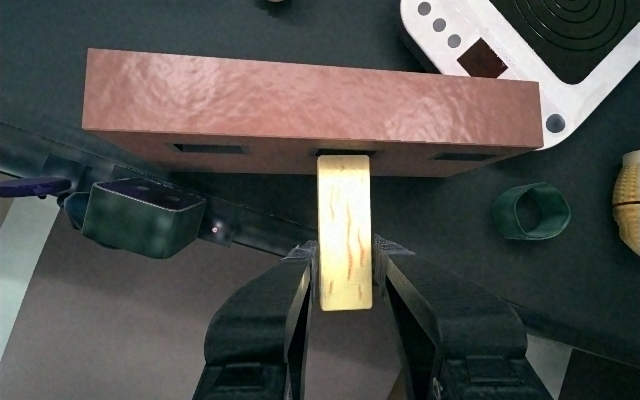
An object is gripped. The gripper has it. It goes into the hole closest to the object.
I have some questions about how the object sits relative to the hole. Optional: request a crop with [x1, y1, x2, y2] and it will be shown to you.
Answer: [240, 70, 500, 330]
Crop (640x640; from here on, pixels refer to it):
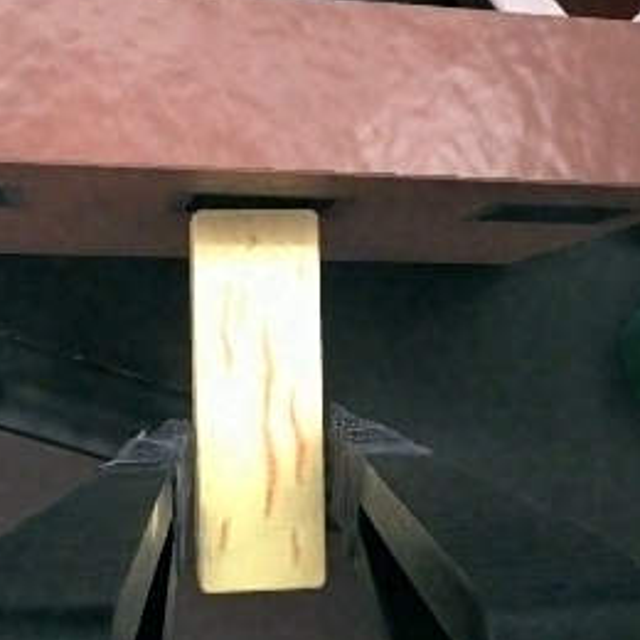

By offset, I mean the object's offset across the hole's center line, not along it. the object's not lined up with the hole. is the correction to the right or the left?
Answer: to the right

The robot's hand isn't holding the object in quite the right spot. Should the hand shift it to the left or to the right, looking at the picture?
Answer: It should shift it to the right.

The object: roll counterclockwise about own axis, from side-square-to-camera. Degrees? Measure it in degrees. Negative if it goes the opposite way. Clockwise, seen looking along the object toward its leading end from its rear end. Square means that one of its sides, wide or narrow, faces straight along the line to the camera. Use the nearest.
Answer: -8.8

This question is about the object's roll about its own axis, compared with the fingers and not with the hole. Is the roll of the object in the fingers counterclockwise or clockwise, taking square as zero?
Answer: clockwise

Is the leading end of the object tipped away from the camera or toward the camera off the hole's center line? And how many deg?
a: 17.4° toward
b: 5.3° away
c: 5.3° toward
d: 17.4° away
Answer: c

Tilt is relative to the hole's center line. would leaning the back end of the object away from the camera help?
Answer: no
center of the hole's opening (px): (259, 205)
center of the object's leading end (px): (252, 212)
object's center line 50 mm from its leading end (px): (257, 457)
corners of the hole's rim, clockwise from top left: (192, 194), (339, 199), (318, 215), (184, 211)
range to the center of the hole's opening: 14.7 cm
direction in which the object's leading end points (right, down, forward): [-0.02, -1.00, 0.01]
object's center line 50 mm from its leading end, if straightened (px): (255, 460)
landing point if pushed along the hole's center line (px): (252, 206)
